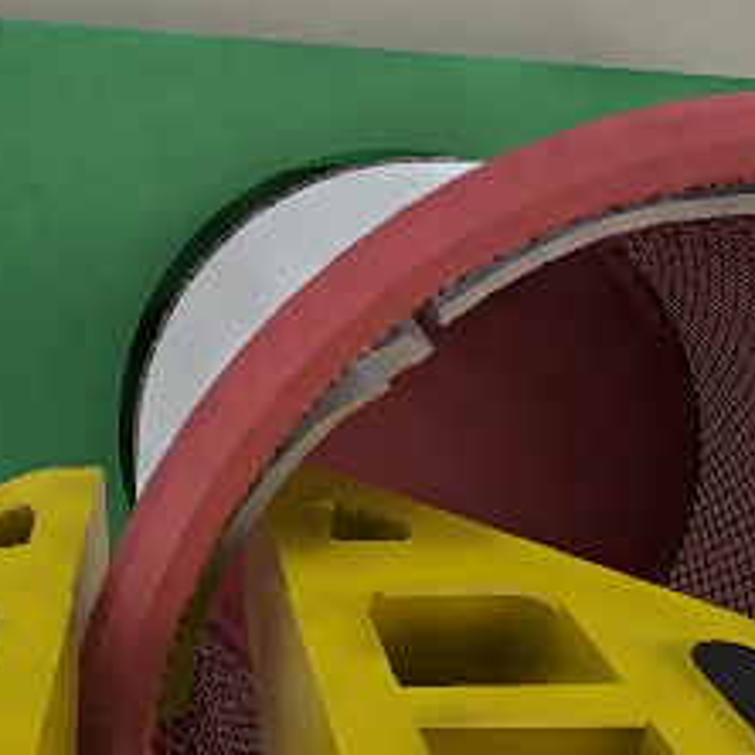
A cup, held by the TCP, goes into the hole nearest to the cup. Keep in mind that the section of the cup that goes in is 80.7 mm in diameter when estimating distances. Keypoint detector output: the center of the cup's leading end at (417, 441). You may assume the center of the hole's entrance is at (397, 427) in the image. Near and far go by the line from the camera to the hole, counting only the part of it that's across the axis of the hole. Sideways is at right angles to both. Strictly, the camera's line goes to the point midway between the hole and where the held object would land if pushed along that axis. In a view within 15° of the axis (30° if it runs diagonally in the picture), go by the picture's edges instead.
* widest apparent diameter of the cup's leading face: 568 px
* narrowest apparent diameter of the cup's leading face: 559 px
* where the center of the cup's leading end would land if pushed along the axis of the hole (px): (388, 429)
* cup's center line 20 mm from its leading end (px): (457, 482)
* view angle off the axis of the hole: 19 deg
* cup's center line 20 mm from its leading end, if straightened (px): (470, 463)
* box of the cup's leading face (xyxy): [134, 157, 698, 723]
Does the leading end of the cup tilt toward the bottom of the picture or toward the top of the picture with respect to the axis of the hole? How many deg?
8 deg up
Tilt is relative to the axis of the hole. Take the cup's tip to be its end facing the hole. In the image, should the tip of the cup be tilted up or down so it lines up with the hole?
down
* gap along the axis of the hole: 13.5 mm
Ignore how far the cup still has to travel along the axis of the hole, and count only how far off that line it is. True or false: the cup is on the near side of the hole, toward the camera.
True
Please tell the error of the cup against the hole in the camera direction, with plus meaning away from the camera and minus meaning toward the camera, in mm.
-1.3 mm
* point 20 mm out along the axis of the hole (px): (443, 446)
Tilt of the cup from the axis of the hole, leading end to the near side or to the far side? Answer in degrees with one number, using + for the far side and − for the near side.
2
